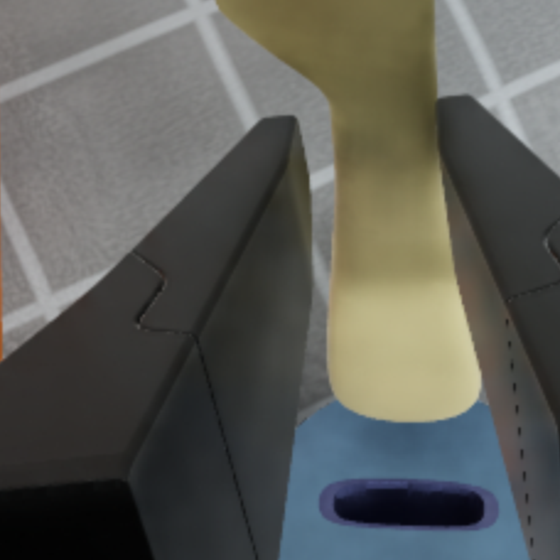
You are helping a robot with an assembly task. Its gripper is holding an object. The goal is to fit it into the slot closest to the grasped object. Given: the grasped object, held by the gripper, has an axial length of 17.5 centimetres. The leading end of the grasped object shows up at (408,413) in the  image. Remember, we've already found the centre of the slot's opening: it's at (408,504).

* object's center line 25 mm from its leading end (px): (401,347)
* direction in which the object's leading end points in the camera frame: [0.04, 0.53, 0.85]
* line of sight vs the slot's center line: 33°
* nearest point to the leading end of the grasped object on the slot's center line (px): (410,452)
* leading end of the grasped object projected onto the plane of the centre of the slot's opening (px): (407,464)
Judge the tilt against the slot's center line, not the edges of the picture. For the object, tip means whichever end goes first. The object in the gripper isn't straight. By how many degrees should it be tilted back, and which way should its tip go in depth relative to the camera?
15°, tip toward the camera
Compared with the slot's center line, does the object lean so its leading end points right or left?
right
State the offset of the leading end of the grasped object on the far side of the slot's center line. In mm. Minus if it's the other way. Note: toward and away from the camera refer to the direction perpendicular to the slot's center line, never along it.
7
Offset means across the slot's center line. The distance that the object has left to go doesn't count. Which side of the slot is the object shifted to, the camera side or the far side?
The far side, 7 mm.
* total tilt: 15°
